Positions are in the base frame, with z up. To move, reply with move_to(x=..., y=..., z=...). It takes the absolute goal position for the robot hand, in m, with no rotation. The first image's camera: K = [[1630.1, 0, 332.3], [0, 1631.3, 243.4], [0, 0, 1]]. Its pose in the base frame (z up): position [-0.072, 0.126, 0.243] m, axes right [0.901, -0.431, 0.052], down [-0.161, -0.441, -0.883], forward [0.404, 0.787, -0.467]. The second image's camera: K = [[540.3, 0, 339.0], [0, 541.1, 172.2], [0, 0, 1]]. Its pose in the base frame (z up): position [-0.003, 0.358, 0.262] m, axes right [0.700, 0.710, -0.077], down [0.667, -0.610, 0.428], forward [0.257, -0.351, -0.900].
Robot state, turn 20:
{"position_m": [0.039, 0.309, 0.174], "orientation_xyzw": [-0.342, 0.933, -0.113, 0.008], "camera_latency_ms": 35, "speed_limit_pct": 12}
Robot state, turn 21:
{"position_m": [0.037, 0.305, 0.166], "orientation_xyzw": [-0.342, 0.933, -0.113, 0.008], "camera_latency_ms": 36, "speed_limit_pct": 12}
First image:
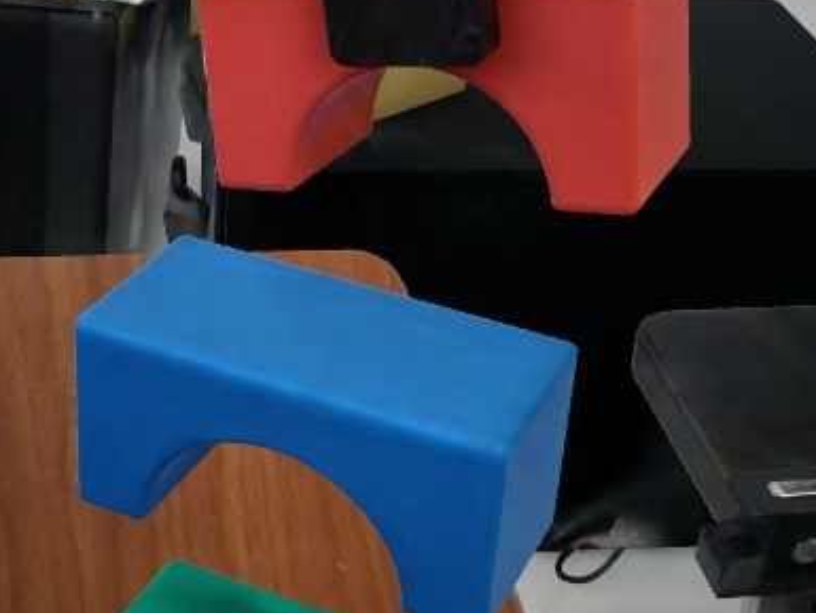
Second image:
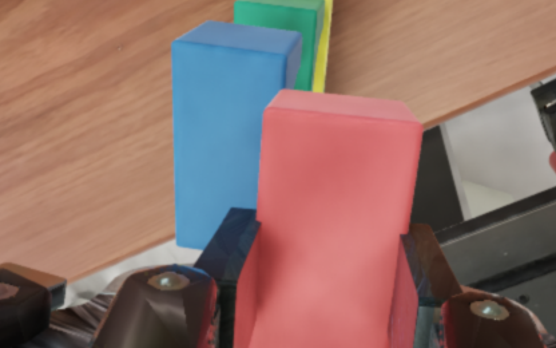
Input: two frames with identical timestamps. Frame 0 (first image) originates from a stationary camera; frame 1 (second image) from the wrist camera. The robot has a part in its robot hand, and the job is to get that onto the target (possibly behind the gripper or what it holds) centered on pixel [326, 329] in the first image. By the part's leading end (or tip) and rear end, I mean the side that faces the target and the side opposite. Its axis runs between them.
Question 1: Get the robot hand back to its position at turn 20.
move_to(x=0.039, y=0.309, z=0.174)
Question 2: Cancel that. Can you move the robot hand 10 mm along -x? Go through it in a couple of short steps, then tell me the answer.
Now at [0.037, 0.305, 0.166]
Move by [-0.010, 0.000, 0.000]
x: 0.037 - 0.010 = 0.027
y: 0.305 + 0.000 = 0.305
z: 0.166 + 0.000 = 0.166
So: move_to(x=0.027, y=0.305, z=0.166)
